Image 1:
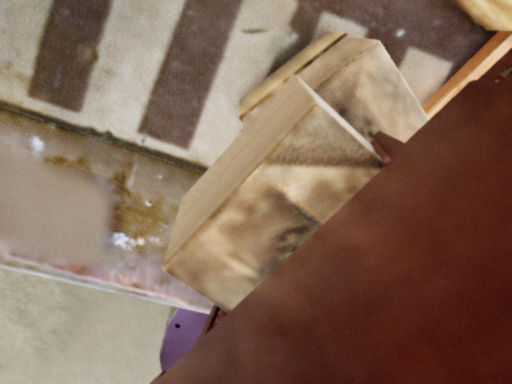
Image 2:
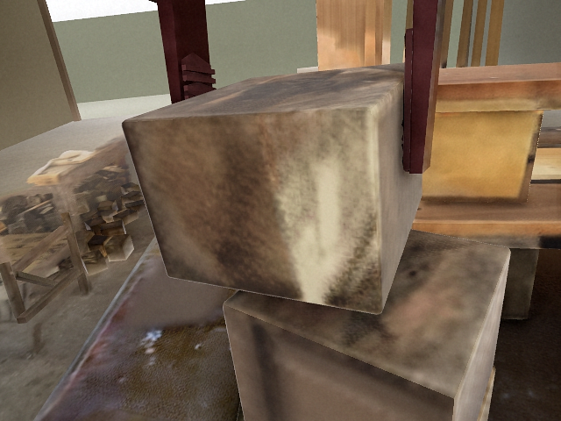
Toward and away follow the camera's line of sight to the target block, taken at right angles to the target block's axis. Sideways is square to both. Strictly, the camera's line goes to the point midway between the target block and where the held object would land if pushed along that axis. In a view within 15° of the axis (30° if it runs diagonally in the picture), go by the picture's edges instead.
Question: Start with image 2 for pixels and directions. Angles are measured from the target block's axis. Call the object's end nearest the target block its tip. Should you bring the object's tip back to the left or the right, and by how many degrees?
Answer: The left, 2°
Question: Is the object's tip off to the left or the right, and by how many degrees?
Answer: The right, 2°
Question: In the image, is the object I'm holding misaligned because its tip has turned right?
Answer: Yes
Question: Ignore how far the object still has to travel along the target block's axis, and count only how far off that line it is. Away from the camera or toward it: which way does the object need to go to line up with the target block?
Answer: toward
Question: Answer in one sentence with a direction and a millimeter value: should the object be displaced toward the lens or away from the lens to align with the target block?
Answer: It should be displaced 21.2 mm toward the lens.
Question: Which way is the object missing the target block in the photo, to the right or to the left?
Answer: It's missing it to the left.
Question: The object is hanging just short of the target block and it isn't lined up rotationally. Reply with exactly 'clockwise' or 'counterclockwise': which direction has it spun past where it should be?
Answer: counterclockwise
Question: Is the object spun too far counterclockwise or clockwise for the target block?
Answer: Counterclockwise
